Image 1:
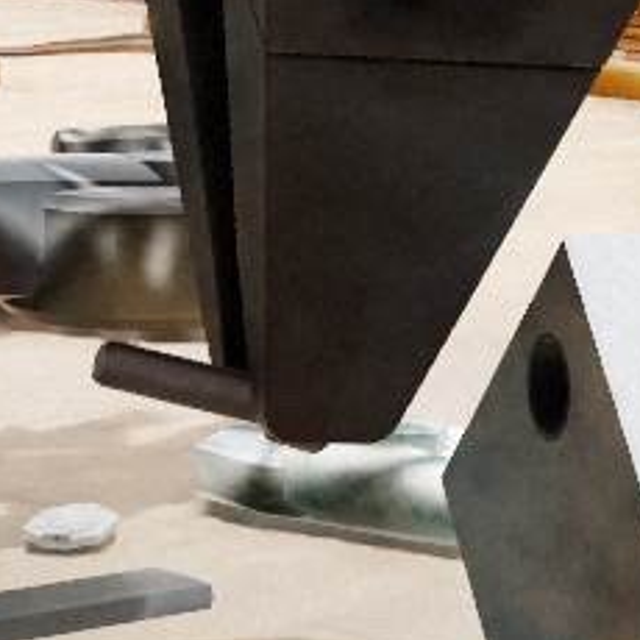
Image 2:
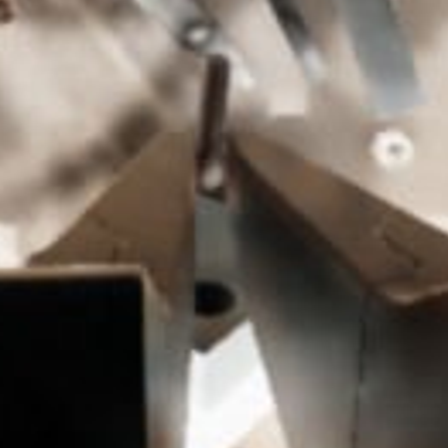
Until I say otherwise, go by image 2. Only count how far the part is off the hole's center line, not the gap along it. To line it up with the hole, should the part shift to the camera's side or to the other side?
the camera's side
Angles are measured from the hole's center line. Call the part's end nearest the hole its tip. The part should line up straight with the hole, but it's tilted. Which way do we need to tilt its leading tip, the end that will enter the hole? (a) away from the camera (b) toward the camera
b
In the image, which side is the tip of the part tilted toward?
Left
